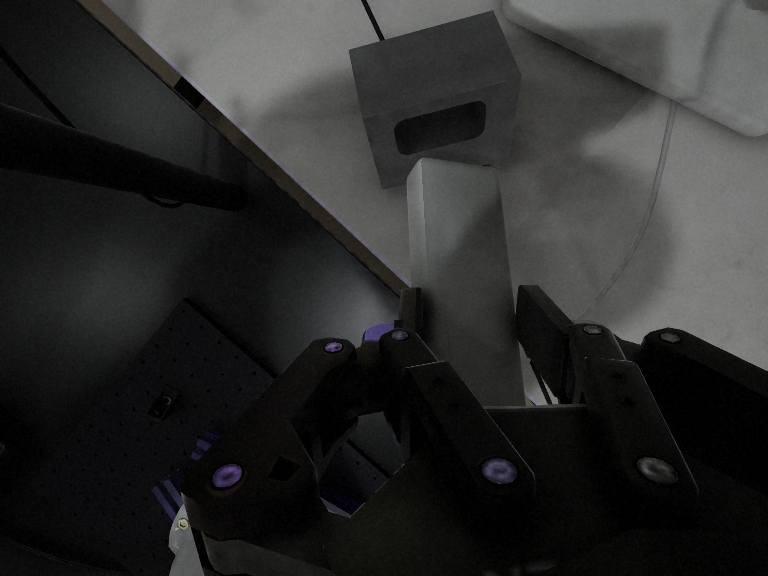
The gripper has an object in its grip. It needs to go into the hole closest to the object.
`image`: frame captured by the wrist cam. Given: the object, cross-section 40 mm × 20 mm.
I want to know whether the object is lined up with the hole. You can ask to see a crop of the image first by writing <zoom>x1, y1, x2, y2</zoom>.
<zoom>270, 100, 700, 530</zoom>
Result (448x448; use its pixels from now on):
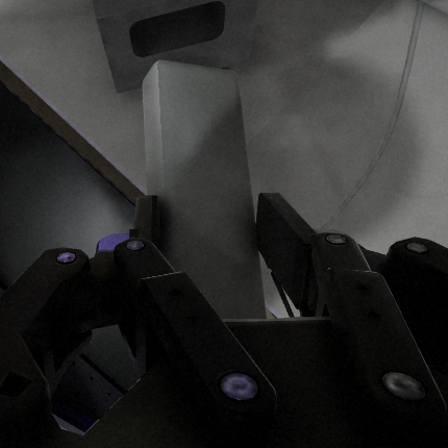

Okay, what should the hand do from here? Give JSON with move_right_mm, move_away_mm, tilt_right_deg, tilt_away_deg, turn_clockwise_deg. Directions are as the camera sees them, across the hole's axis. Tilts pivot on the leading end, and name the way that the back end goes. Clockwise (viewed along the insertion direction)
{"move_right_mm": 0.2, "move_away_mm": 0.4, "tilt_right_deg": 10, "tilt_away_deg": -5, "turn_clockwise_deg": -25}

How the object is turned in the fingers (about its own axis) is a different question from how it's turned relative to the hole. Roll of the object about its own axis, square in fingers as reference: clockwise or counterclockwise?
Clockwise

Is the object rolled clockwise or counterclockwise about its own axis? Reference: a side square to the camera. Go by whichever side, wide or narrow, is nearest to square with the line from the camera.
Clockwise
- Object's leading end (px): (189, 73)
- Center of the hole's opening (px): (177, 30)
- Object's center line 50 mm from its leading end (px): (198, 182)
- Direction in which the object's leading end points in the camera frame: [-0.03, -0.96, 0.28]

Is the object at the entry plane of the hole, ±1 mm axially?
No
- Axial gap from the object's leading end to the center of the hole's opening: 25.1 mm
